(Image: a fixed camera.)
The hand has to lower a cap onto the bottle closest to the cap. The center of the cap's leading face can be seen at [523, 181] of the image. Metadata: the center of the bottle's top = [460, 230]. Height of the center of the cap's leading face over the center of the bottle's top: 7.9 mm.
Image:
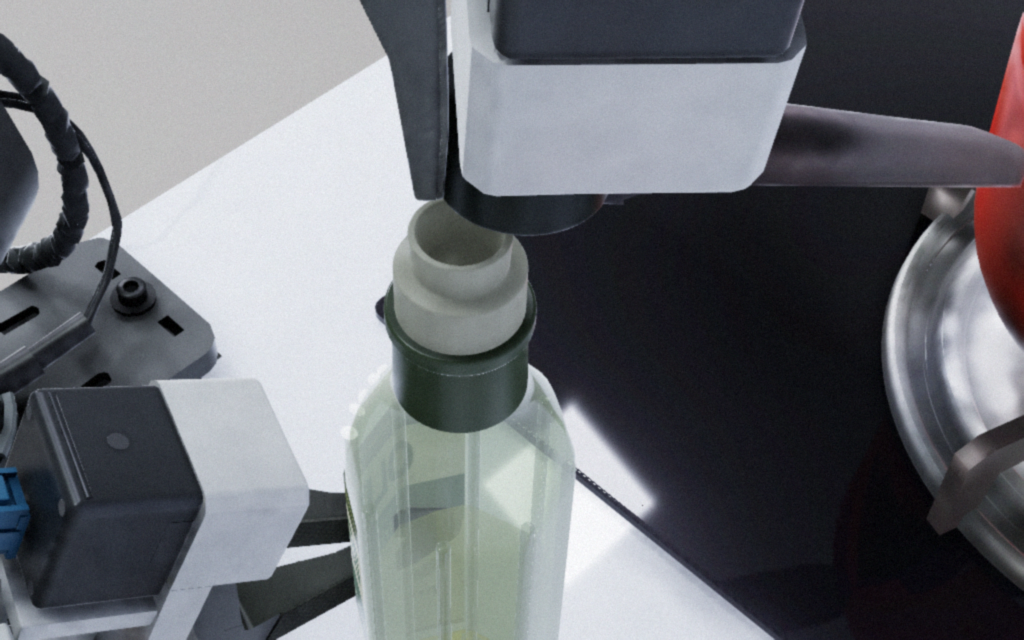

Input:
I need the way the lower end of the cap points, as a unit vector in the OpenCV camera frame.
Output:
[-0.04, 0.73, 0.69]

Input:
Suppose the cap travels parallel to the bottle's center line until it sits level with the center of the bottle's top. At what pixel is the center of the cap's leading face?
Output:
[521, 212]

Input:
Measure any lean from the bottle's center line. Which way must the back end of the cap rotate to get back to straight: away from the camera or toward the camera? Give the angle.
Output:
Toward the camera, 7°

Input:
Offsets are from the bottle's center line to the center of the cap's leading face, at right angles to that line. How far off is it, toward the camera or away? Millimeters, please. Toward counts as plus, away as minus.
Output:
-5.1 mm

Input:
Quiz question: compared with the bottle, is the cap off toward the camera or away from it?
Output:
Away from it
